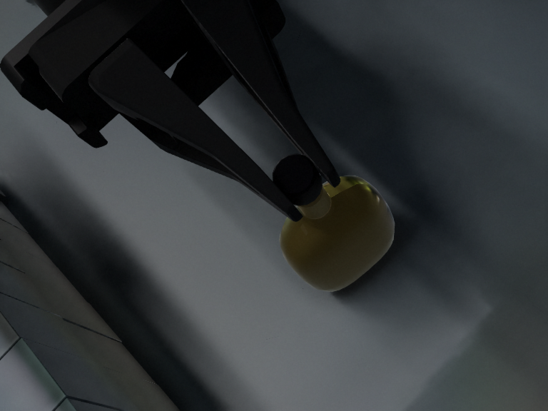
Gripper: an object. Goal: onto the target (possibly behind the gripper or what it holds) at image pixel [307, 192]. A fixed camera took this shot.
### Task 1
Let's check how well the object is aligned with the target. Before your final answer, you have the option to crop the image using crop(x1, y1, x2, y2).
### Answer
crop(280, 130, 380, 230)
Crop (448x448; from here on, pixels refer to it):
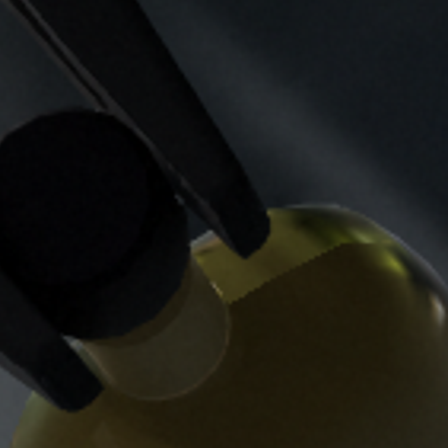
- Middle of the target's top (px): [122, 280]
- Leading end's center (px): [96, 248]
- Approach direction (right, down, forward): [0.31, 0.36, 0.88]
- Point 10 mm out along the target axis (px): [87, 232]
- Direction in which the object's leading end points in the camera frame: [0.22, 0.24, 0.95]
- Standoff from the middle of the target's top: 6.9 mm
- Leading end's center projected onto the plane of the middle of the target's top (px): [120, 281]
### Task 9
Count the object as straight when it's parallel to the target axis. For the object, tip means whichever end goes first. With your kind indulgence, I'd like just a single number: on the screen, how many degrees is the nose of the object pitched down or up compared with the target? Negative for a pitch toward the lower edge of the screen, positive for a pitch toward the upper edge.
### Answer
+8°
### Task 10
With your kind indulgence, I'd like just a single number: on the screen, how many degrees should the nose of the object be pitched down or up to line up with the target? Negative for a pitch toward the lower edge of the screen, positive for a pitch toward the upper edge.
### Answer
-8°
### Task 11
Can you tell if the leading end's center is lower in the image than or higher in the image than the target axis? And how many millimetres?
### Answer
0.0 mm
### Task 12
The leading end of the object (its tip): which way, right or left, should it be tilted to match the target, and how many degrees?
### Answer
Right, 6°
